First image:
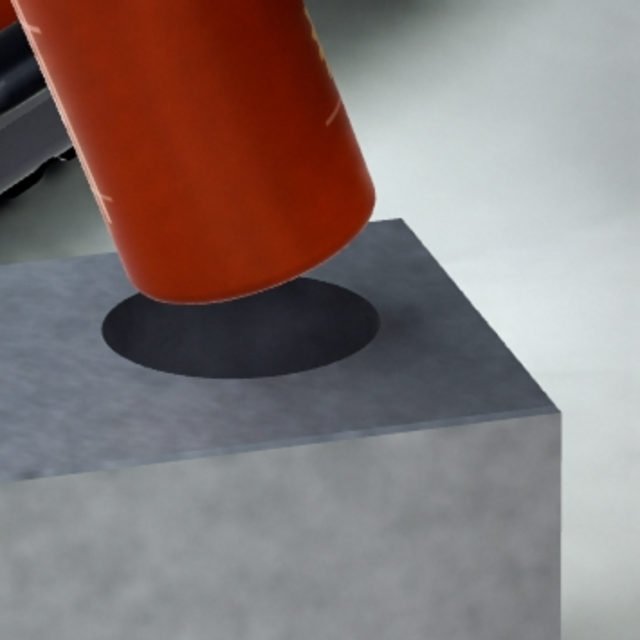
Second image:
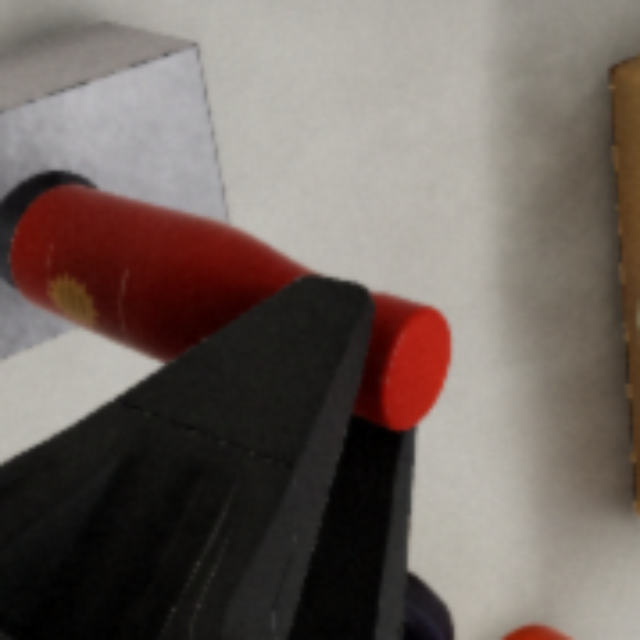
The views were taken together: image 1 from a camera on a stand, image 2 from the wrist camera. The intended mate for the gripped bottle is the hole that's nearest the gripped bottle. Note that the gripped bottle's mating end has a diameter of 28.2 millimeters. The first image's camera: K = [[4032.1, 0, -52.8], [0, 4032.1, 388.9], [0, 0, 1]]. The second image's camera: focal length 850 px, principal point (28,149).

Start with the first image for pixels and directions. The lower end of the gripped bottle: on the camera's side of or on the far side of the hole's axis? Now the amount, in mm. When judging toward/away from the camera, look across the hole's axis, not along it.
0.8 mm to the camera's side
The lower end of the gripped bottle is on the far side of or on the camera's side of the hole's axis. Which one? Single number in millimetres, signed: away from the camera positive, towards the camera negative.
-0.8
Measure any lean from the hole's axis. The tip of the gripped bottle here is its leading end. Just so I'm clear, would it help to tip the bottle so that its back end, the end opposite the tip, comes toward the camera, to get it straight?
No
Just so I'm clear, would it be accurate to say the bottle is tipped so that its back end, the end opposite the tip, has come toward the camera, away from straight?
Yes
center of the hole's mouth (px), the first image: (240,324)
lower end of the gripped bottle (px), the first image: (258,246)
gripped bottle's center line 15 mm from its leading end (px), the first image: (210,126)
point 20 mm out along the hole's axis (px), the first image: (235,150)
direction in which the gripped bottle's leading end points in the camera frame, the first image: [0.37, 0.84, 0.40]
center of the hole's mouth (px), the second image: (51,234)
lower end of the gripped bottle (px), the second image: (57,246)
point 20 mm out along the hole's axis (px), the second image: (86,266)
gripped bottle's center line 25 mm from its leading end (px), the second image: (140,275)
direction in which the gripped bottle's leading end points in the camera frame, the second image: [-0.62, -0.14, 0.77]
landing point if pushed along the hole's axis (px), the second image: (42,232)
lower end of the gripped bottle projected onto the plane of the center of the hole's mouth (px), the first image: (261,326)
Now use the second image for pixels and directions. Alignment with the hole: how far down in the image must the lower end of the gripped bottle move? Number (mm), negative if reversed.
+0.7
